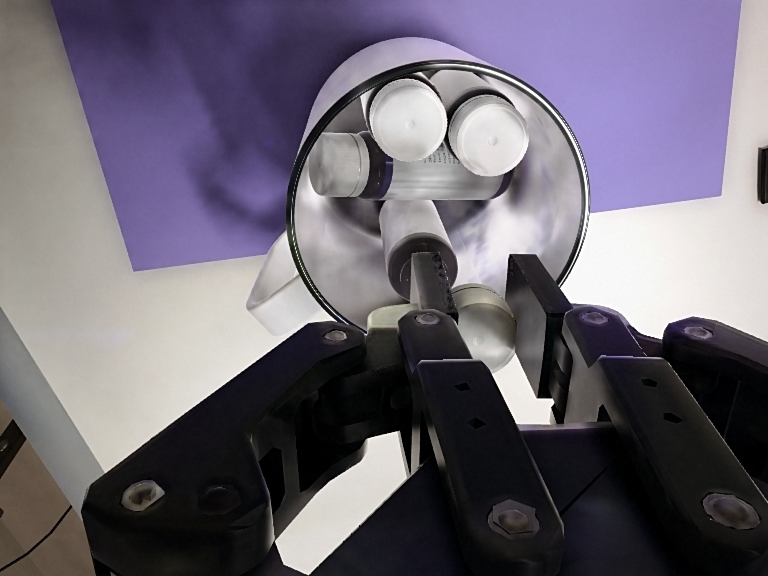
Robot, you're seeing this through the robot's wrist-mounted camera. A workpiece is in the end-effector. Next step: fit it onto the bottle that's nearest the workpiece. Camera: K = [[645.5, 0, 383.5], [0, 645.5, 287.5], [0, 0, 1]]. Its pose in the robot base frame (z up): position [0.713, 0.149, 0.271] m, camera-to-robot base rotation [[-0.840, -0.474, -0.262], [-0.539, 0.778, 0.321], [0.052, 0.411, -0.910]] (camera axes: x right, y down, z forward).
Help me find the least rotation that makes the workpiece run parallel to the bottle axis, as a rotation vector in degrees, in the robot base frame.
[-3, -3, 0]

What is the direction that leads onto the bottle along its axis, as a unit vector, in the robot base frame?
[0.00, 0.00, -1.00]

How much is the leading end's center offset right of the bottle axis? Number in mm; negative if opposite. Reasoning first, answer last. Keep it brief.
Leading end at (470, 320), bottle at (425, 282)
Gap along the axis ≈ 35.3 mm
Pushed straight on, it lands at (451, 269)
Its miss has a component of 27.5 px right
Scale that way ≈ 3.11 px/mm
Offset = 27.5 / 3.11 = 8.8 mm
=> 8.8

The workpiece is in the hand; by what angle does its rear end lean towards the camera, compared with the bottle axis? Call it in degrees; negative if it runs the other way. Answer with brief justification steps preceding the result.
If it were straight, the workpiece would be seen about 29° from end-on
It's seen about 25° from end-on
Its rear end leans 29 - 25 = 4° closer to the camera, so its leading end points farther from the camera
=> 4

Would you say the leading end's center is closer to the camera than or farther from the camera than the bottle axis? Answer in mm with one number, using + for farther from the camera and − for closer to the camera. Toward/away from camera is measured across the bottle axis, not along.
-1.3

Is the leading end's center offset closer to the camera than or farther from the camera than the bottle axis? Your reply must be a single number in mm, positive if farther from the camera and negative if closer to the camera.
-1.3

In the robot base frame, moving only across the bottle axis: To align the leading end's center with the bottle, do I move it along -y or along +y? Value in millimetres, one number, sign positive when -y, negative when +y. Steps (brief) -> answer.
Move right ≈ -8.9 mm, along [-0.63, -0.78, 0.00]
Move farther from the camera ≈ 1.3 mm, along [-0.78, 0.63, 0.00]
y: -8.9 × -0.78 + 1.3 × 0.63 = 7.8 mm
=> -7.8

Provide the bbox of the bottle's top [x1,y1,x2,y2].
[401, 258, 450, 304]

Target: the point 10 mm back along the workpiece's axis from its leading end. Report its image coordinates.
(476, 335)

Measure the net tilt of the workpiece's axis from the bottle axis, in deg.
4 degrees

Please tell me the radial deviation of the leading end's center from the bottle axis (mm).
9.0 mm
